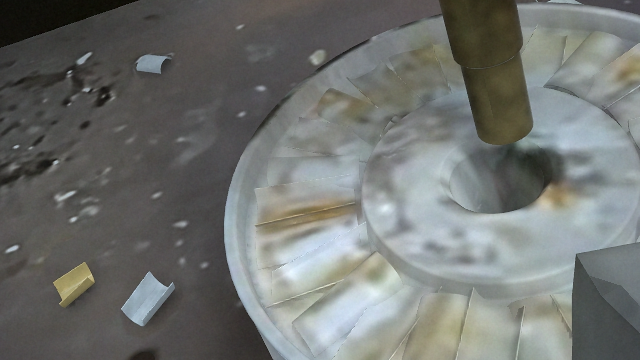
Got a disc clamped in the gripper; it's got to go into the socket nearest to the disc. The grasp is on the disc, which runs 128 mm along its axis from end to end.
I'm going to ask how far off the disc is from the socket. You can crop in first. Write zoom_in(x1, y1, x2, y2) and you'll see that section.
zoom_in(310, 0, 630, 320)
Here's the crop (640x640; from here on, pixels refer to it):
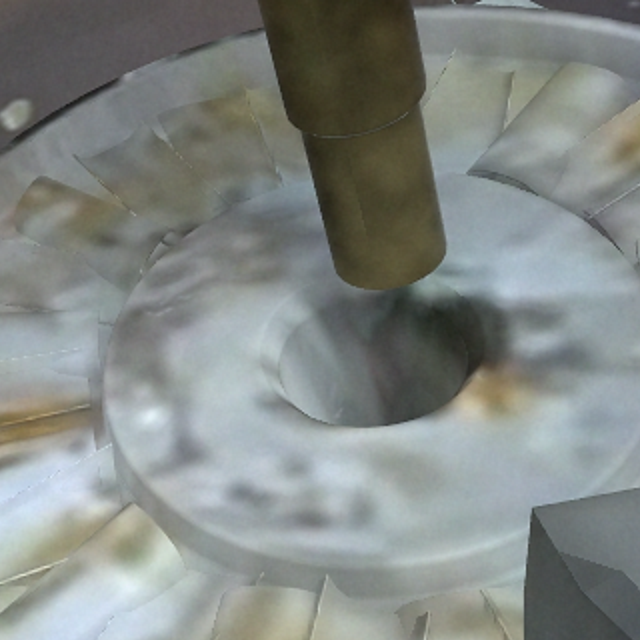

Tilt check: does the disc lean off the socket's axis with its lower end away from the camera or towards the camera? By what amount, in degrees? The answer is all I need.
7° towards

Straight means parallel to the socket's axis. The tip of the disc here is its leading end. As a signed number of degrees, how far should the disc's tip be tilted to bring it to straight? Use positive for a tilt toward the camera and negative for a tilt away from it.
-7°

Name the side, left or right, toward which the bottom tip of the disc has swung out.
right

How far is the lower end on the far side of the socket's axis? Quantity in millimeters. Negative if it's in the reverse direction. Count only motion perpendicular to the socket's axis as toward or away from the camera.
7.5

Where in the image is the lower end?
[390, 256]

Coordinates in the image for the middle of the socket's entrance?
[369, 343]

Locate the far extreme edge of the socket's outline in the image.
[363, 270]

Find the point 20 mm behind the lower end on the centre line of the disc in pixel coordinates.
[358, 112]

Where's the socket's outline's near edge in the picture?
[376, 424]

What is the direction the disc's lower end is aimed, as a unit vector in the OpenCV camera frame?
[0.31, 0.76, 0.57]

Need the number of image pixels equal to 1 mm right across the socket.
8.7

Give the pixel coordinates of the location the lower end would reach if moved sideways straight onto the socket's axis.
[365, 303]

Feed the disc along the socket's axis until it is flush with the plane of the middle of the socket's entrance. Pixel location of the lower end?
[393, 296]
